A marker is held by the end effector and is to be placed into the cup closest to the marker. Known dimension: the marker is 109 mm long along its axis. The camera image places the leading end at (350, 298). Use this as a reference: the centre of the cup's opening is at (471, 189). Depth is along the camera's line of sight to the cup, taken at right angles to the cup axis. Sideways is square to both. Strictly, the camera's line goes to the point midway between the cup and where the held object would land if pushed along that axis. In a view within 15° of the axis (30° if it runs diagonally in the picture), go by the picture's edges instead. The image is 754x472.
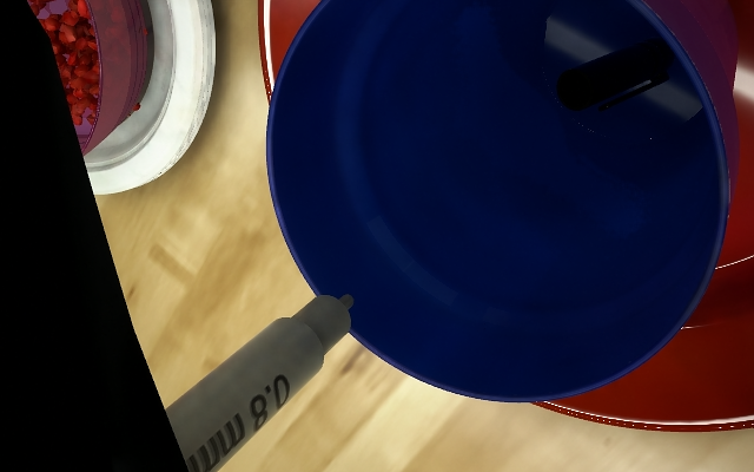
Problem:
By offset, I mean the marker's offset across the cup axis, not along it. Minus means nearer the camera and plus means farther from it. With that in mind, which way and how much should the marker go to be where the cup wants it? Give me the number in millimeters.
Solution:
-27.8 mm
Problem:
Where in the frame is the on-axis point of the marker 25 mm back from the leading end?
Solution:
(280, 360)
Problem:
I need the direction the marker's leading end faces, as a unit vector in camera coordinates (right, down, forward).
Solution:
[0.43, -0.35, 0.83]
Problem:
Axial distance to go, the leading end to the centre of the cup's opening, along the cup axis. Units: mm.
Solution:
12.9 mm
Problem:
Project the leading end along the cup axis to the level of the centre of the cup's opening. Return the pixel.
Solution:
(380, 272)
